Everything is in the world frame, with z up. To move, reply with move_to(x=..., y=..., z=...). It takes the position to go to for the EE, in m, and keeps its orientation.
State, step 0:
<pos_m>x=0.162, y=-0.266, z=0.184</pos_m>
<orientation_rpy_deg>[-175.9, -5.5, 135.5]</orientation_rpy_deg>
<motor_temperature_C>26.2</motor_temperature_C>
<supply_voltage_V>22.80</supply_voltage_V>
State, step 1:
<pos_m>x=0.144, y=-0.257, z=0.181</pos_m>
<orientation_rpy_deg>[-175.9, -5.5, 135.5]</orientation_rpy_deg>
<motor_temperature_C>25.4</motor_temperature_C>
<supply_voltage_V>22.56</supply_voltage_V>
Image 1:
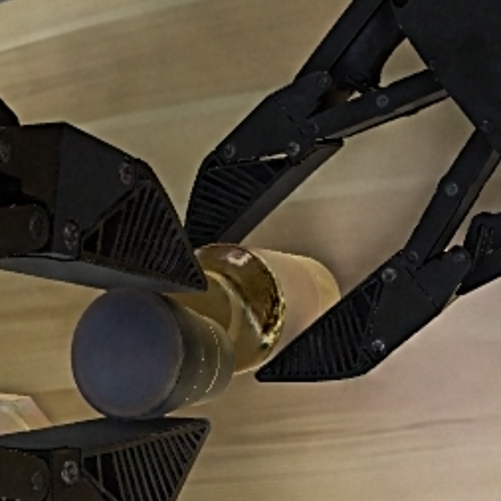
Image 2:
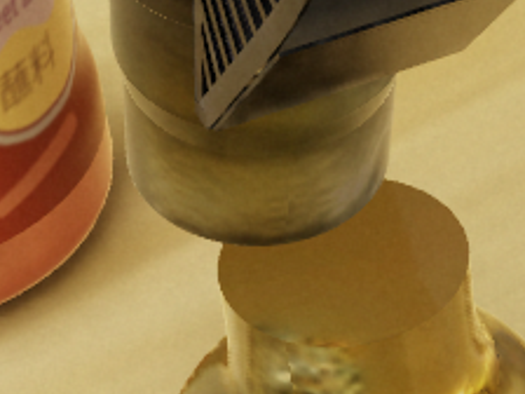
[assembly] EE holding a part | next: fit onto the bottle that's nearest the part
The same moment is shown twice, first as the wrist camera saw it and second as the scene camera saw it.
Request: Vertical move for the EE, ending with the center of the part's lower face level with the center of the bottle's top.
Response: move_to(x=0.144, y=-0.257, z=0.176)
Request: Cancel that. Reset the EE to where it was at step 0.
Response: move_to(x=0.162, y=-0.266, z=0.184)
